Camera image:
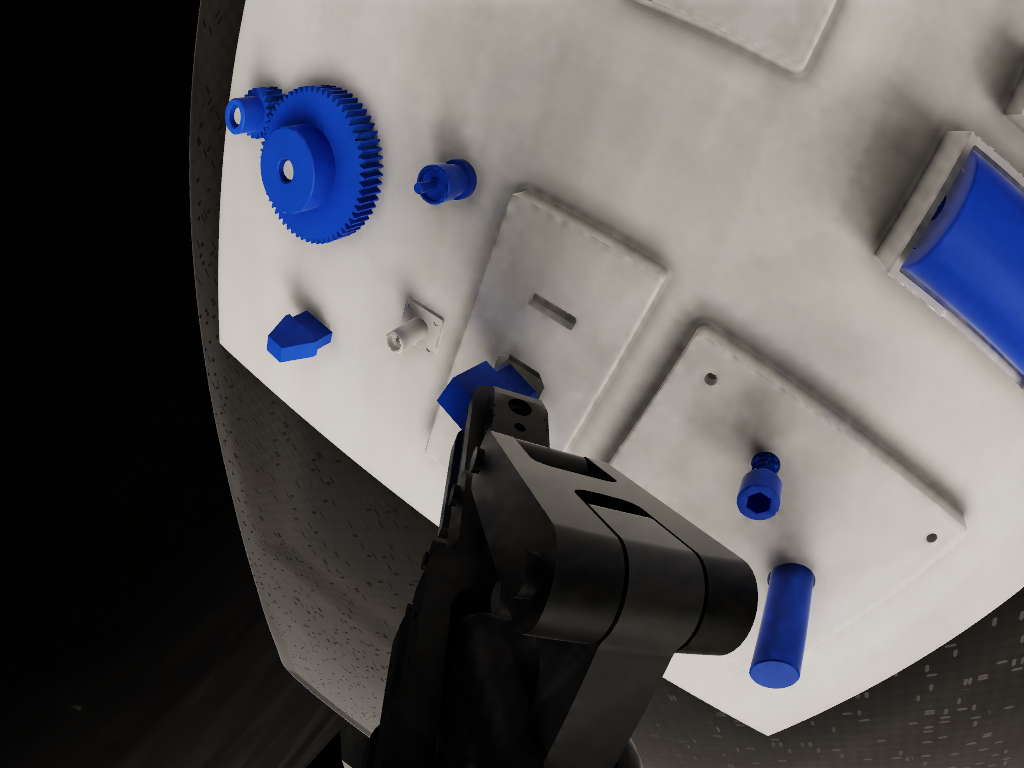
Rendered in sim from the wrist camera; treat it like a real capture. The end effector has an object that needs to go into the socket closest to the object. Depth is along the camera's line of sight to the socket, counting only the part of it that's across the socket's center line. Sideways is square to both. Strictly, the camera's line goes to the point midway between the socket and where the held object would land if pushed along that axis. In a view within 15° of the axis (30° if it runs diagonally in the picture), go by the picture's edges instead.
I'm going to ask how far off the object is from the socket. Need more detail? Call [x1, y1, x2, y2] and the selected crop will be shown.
[470, 330, 570, 430]
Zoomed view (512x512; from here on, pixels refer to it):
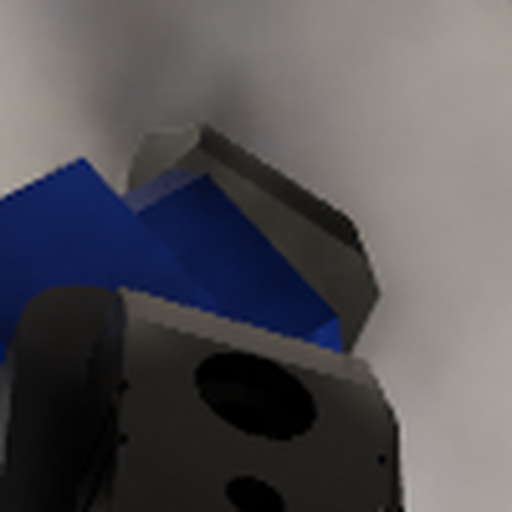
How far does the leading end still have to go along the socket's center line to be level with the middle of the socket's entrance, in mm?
1.5 mm
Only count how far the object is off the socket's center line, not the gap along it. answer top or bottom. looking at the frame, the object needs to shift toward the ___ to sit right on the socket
top
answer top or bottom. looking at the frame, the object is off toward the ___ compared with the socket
bottom
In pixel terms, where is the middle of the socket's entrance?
[251, 233]
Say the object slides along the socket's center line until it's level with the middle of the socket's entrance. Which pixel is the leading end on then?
[252, 270]
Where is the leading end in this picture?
[241, 280]
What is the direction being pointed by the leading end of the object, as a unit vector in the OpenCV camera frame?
[0.55, -0.34, 0.77]
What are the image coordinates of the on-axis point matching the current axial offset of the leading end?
[240, 242]
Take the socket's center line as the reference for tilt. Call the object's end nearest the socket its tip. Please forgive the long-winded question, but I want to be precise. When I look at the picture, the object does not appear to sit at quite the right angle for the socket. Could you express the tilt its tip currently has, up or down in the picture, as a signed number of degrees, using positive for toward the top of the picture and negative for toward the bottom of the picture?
-6.6°
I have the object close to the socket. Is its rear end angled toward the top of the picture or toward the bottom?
Top
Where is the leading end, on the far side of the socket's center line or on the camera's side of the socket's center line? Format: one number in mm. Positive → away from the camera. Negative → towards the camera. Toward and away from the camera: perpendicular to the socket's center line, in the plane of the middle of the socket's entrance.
2.1
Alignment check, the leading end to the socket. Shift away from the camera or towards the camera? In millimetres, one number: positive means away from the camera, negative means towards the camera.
-2.1
